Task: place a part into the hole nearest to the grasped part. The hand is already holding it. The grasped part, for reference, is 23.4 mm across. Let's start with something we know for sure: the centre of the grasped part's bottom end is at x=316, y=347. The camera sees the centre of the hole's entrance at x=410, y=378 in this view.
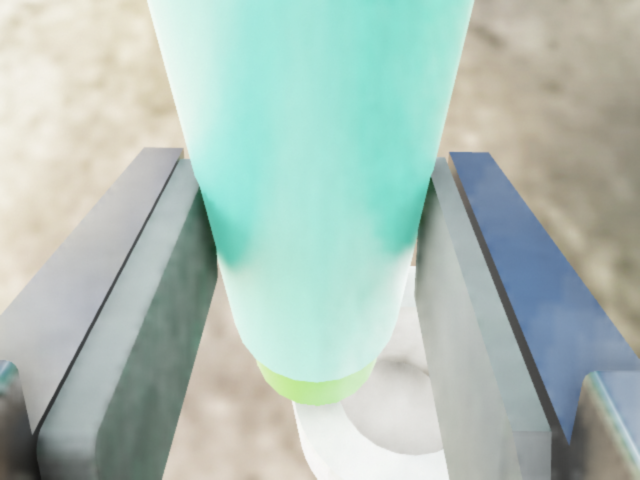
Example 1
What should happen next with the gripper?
Swing the part's rear end 6° toward the bottom of the picture, pivoting on its leading end. Move the part 15 mm right and 5 mm toward the bottom of the picture. Then guide it straight in.
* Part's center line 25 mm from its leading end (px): x=315, y=282
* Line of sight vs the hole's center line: 14°
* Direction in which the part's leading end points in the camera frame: [0.00, 0.47, 0.88]
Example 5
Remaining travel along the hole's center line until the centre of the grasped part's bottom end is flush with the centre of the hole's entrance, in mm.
Unclear from nearly end-on: about 0 to 4 mm. A look from the side would help.
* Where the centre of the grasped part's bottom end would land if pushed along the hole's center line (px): x=316, y=348
